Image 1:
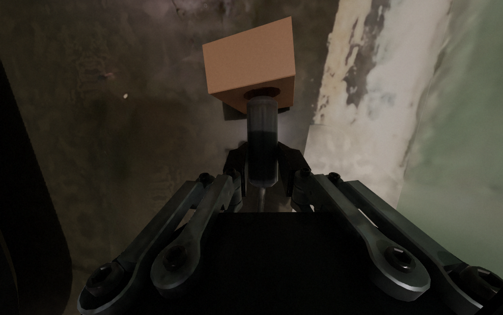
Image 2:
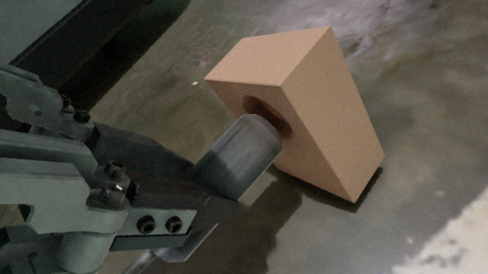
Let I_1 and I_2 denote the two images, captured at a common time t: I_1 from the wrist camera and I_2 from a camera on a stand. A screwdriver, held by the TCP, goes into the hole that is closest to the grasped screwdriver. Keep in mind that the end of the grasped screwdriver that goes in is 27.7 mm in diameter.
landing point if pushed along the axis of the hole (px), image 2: (270, 124)
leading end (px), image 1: (262, 98)
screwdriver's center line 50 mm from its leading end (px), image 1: (261, 155)
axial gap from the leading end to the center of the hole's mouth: 2.2 mm
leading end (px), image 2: (267, 127)
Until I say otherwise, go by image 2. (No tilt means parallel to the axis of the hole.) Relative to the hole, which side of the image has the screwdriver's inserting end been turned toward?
Right
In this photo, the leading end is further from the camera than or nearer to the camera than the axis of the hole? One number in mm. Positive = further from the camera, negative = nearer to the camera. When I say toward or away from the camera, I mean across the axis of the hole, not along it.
3.6
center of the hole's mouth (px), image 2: (266, 118)
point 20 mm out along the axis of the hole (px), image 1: (264, 118)
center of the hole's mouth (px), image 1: (261, 94)
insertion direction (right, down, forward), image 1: [-0.10, -0.99, -0.09]
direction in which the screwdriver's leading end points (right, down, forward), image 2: [0.68, -0.71, 0.17]
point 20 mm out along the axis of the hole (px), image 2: (241, 148)
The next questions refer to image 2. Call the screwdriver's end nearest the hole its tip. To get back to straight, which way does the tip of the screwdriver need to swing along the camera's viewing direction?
Away from the camera
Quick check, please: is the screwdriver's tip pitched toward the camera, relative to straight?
Yes
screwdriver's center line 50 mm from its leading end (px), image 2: (198, 201)
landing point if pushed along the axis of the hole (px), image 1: (261, 96)
